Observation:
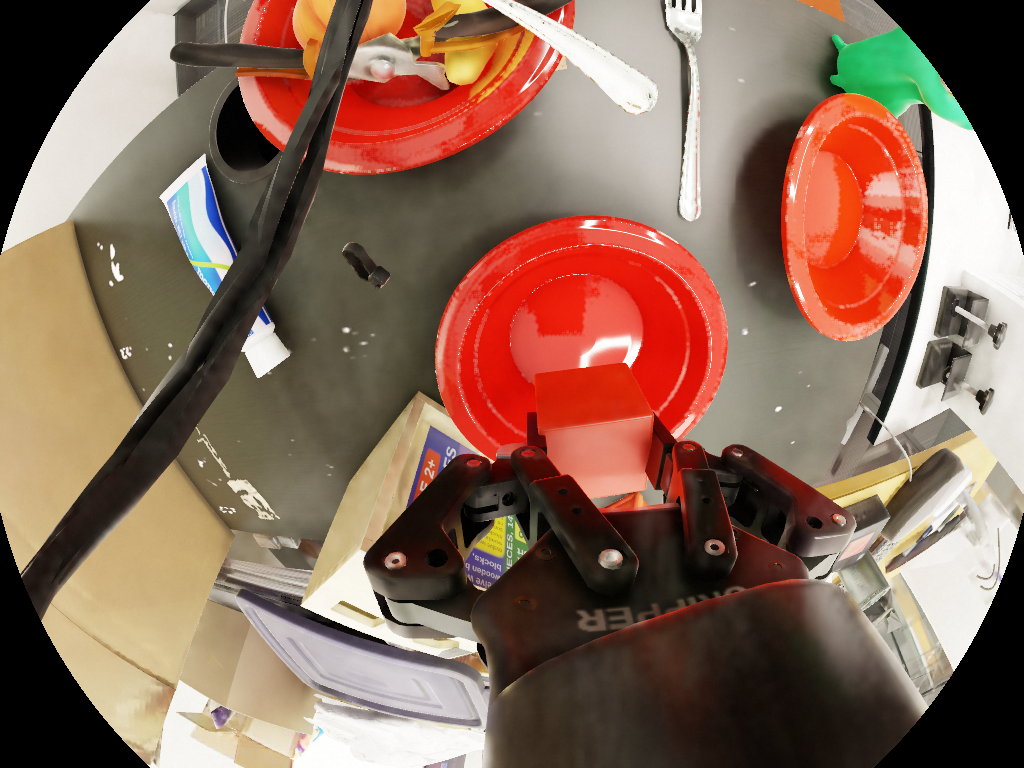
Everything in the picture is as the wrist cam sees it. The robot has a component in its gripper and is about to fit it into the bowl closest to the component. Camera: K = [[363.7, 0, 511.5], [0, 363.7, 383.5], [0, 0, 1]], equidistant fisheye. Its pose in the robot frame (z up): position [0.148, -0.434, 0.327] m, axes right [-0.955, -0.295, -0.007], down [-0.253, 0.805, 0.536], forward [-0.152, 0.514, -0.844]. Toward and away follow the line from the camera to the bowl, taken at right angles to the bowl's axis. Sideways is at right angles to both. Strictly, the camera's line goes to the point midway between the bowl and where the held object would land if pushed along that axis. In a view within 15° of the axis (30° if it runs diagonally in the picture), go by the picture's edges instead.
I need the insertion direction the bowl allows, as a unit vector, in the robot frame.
[0.00, 0.00, -1.00]
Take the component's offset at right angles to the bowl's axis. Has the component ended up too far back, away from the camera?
Yes
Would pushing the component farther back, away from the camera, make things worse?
Yes
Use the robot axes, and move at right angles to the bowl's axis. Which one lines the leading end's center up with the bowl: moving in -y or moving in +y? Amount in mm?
6 mm -y
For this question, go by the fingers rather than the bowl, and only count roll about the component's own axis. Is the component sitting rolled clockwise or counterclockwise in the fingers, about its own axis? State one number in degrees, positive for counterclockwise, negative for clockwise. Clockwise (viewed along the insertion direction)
8
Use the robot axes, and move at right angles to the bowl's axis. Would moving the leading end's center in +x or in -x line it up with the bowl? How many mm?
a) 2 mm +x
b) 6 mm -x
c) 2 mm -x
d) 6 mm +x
b
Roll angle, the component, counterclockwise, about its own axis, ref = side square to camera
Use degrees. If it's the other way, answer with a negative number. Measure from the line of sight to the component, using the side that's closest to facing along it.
-9
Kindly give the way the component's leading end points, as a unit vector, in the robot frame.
[-0.02, 0.03, -1.00]
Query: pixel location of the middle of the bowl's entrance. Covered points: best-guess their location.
[590, 377]
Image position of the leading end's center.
[583, 404]
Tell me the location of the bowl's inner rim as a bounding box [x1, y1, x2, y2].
[460, 246, 709, 469]
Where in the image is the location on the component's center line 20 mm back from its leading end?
[589, 427]
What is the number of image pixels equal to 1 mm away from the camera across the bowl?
1.5
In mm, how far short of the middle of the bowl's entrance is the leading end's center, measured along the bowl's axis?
20 mm
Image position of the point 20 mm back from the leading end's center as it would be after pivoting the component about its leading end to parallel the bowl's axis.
[589, 428]
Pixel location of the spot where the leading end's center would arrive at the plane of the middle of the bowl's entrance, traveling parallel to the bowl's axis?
[577, 383]
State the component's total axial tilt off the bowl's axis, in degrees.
2
